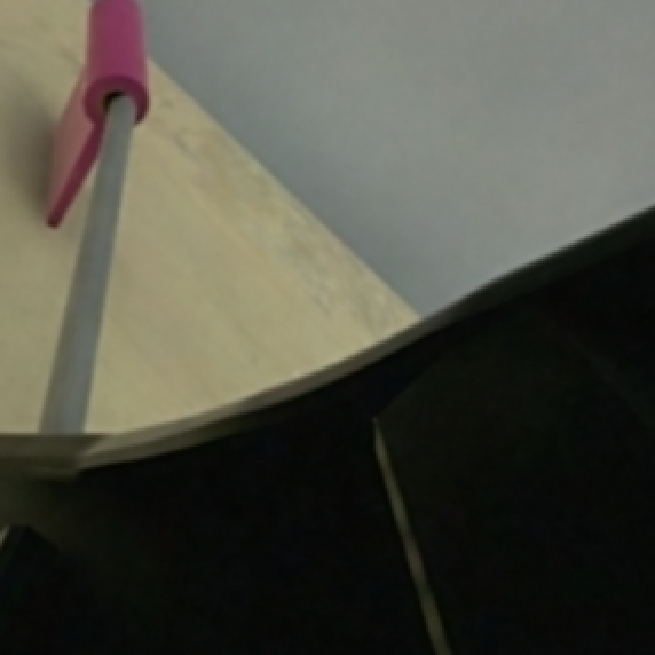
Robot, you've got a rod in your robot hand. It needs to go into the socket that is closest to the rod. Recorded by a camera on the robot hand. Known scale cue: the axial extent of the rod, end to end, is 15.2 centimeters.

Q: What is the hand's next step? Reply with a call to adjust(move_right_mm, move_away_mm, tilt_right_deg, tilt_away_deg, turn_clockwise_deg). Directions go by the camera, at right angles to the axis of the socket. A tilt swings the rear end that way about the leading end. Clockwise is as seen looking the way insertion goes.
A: adjust(-2.2, 3.0, 5, 6, 0)
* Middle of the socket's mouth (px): (116, 103)
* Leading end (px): (125, 98)
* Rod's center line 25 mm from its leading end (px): (116, 144)
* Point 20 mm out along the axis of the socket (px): (116, 147)
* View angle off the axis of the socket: 31°
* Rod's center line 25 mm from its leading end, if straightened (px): (126, 153)
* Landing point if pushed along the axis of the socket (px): (125, 93)
